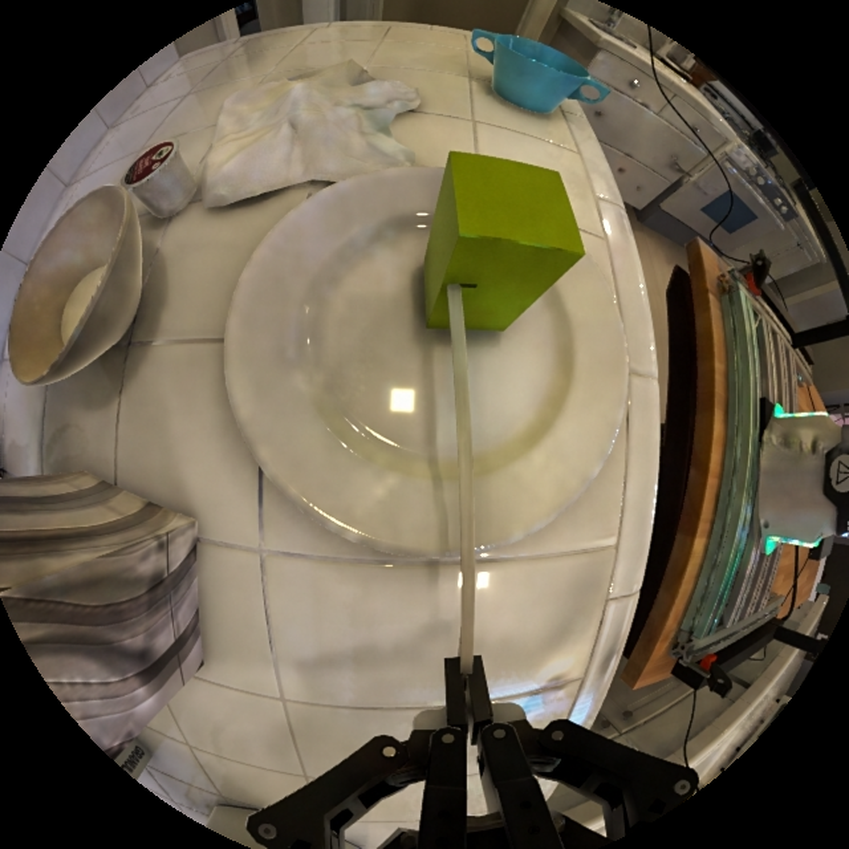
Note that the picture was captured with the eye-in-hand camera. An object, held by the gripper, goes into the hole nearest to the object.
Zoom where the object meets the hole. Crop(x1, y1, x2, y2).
crop(360, 230, 500, 370)
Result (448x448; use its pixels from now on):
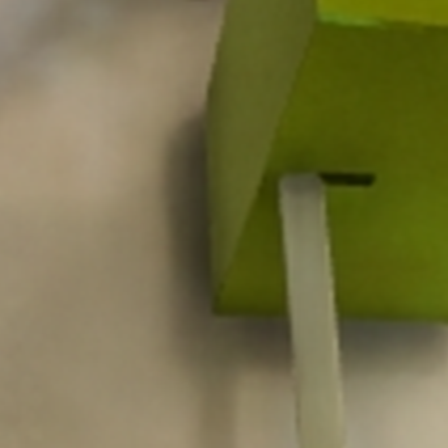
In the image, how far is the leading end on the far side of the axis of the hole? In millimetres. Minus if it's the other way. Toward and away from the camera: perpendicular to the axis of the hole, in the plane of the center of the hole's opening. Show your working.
Leading end at (300, 176), hole at (344, 179)
Gap along the axis ≈ 1.3 mm
Pushed straight in, it lands at (299, 166)
Its miss has a component of 15.0 px towards the camera
Scale that way ≈ 4.08 px/mm
Offset = 15.0 / 4.08 = 3.7 mm
=> -3.7
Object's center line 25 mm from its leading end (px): (315, 389)
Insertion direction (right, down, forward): [-0.03, -1.00, 0.05]
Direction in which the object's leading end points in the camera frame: [-0.04, -1.00, 0.04]
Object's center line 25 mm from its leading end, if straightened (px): (313, 388)
